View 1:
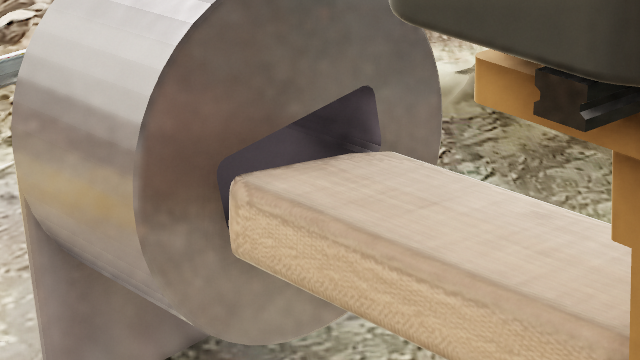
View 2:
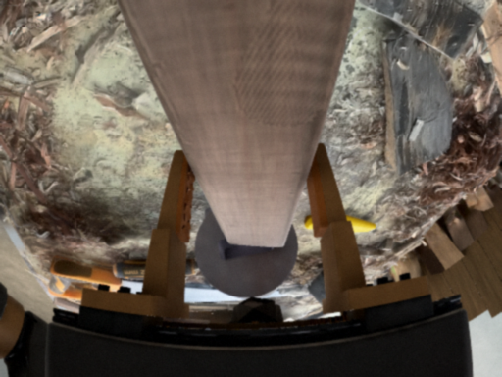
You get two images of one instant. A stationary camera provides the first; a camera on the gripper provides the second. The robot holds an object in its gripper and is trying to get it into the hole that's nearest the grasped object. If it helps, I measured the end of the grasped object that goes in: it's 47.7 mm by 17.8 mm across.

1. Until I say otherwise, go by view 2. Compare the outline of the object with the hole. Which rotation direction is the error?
Clockwise

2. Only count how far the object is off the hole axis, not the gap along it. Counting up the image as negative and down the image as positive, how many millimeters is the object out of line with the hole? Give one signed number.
-4 mm

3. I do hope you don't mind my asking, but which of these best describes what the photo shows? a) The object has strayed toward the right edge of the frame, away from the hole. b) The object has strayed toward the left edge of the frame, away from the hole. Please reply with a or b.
a

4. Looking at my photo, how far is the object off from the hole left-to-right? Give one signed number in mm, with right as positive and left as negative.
+11 mm

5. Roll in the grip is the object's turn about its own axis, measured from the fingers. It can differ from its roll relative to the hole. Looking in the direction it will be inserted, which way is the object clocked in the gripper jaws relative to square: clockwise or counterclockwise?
Clockwise

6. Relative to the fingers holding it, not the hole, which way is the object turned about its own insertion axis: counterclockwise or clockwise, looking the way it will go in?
Clockwise
